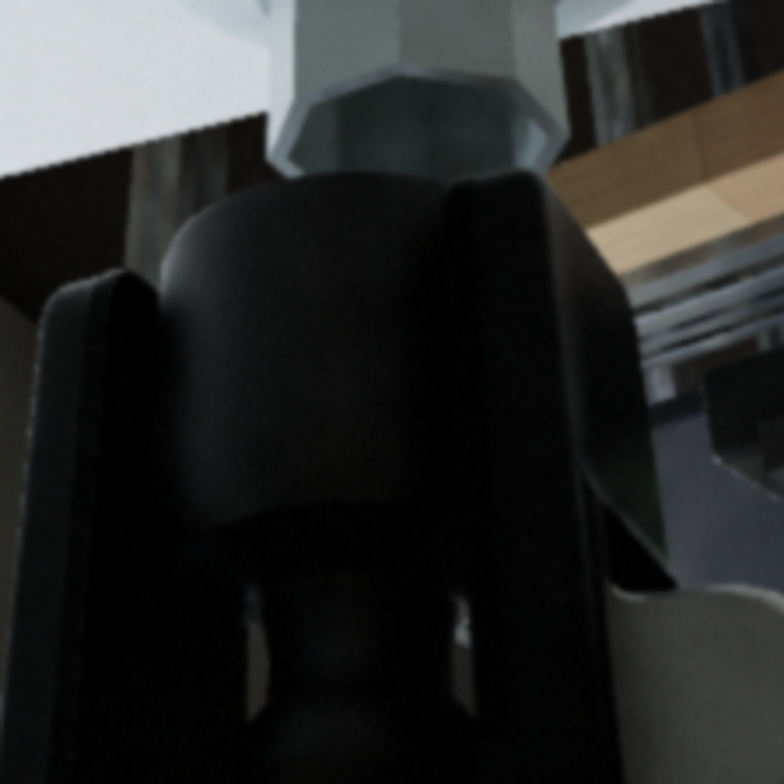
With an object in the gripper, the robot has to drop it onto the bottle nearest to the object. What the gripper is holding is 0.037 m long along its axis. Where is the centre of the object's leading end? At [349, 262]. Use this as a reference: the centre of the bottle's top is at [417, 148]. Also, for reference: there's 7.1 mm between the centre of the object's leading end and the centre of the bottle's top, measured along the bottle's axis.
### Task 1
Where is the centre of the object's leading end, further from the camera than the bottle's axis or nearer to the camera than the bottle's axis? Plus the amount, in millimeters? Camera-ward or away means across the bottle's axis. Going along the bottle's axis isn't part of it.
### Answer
4.0 mm further

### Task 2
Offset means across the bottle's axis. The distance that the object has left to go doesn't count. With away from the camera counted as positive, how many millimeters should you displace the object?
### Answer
-4.0 mm

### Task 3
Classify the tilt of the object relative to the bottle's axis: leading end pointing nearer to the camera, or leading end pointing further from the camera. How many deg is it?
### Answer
0.1 degrees nearer

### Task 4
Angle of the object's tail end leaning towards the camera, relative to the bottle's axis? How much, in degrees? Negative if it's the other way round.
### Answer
-0.1
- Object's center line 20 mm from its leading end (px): [357, 538]
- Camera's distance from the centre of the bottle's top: 13.8 cm
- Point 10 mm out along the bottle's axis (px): [422, 271]
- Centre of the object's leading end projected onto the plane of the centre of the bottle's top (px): [348, 178]
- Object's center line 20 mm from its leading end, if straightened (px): [353, 538]
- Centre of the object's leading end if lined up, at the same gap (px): [420, 233]
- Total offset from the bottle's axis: 6.6 mm
